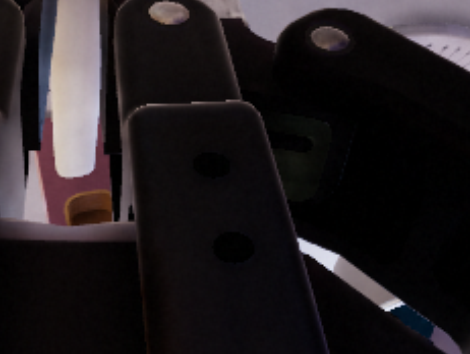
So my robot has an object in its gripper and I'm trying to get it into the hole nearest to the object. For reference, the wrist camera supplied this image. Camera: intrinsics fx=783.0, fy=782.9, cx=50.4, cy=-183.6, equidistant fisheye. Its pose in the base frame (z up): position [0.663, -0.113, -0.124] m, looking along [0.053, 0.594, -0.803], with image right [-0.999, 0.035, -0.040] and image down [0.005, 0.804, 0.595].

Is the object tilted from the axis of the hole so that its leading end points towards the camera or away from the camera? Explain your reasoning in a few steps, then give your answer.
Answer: Leading end at (74,164)
50 mm back along its center line: (74,88)
If it were straight, that would be at (72,67)
The difference has a component of 20.2 px towards the camera
At about 3.4 px/mm, that's 20.2 / 3.4 = 5.9 mm
Its rear end leans asin(5.9 / 50) = 7° that way, so its leading end points away from the camera
Final answer: away
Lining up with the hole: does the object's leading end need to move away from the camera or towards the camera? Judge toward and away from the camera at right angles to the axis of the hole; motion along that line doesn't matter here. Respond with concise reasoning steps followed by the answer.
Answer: Leading end at (74,164), hole at (93,212)
Gap along the axis ≈ 41.8 mm
Pushed straight in, it lands at (76,220)
Its miss has a component of 8.0 px towards the camera
Scale that way ≈ 2.62 px/mm
Offset = 8.0 / 2.62 = 3.1 mm
Final answer: away
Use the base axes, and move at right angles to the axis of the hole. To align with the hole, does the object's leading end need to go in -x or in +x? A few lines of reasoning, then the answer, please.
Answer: Move right ≈ 5.8 mm, along [-1.00, 0.00, -0.02]
Move away from the camera ≈ 3.1 mm, along [0.02, 0.00, -1.00]
x: 5.8 × -1.0 + 3.1 × 0.02 = -5.7 mm
Final answer: -x
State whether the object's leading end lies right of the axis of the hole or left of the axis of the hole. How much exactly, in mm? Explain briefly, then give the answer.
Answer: Leading end at (74,164), hole at (93,212)
Gap along the axis ≈ 41.8 mm
Pushed straight in, it lands at (76,220)
Its miss has a component of 17.4 px left
Scale that way ≈ 3.0 px/mm
Offset = 17.4 / 3.0 = 5.8 mm
Final answer: 5.8 mm left
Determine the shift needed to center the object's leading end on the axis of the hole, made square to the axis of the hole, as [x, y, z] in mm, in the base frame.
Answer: [-5.7, 0.0, -3.2]
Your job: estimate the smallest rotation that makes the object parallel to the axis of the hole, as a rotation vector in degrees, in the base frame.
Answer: [7, 0, 1]
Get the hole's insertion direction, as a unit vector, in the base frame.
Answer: [0.00, 1.00, 0.00]
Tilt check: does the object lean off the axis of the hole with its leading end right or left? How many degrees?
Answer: 1 degree left
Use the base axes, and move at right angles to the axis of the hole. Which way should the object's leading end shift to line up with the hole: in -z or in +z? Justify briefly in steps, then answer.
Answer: Move right ≈ 5.8 mm, along [-1.00, 0.00, -0.02]
Move away from the camera ≈ 3.1 mm, along [0.02, 0.00, -1.00]
z: 5.8 × -0.02 + 3.1 × -1.0 = -3.2 mm
Final answer: -z
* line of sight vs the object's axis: 21 degrees
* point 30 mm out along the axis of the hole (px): (94,173)
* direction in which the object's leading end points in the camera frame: [0.03, 0.73, 0.69]
